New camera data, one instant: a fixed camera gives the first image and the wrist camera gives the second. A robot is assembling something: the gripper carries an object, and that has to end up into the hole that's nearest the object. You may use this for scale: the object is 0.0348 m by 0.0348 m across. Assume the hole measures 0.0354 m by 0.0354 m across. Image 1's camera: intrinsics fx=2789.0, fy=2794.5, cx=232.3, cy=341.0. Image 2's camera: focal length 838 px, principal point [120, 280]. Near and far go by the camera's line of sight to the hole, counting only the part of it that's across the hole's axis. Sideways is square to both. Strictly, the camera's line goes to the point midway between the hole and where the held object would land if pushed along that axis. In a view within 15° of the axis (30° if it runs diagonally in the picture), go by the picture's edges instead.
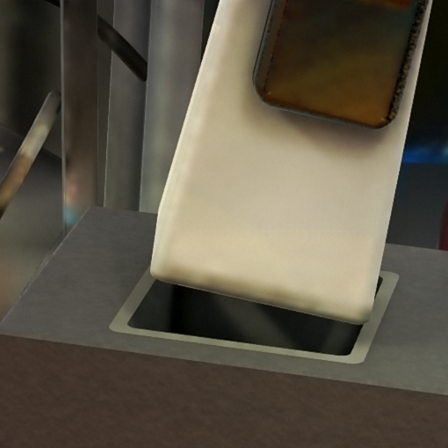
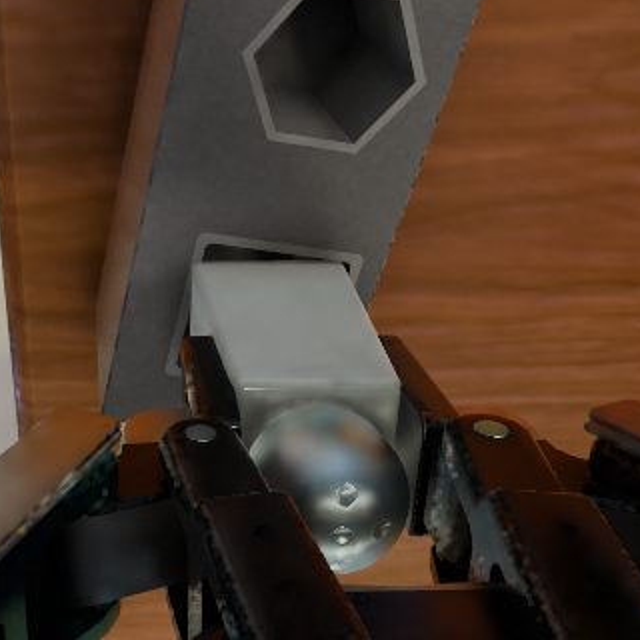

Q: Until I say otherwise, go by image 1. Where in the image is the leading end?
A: [259, 269]
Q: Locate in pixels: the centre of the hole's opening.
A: [258, 300]
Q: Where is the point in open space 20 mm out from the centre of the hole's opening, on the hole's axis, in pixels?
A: [266, 182]
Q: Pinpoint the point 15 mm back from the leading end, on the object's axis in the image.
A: [280, 181]
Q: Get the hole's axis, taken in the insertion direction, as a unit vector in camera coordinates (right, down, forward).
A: [-0.06, 0.92, 0.39]
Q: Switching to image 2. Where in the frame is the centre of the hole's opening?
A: [261, 317]
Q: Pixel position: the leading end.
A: [263, 329]
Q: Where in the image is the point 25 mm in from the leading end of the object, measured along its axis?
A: [281, 375]
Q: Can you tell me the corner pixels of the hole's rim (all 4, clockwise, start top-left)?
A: [206, 242], [352, 262], [310, 384], [175, 368]
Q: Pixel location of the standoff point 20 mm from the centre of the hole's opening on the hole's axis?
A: [278, 364]
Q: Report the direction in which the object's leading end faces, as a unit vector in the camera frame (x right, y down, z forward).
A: [0.01, -0.33, 0.94]
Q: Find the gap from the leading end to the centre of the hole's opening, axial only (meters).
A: 0.005
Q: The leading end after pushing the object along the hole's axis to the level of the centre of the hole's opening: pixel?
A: [259, 317]
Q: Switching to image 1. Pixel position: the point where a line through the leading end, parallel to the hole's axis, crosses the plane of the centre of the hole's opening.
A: [257, 299]
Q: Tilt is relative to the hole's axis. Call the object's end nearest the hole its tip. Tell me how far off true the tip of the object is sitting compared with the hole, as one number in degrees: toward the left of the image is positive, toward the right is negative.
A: 9°
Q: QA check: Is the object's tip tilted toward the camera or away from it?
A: The tip is tilted 3° toward the camera.
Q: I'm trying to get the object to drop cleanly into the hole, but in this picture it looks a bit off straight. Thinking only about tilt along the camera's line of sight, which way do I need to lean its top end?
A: Toward the camera
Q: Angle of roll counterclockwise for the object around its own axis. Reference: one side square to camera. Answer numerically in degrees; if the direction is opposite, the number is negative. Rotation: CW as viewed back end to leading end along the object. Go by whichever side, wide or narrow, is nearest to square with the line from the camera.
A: 4
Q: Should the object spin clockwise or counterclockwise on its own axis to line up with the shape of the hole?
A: Clockwise
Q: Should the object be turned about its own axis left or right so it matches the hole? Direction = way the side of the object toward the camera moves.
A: Left
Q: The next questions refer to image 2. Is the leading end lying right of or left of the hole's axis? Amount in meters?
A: 0.000 m
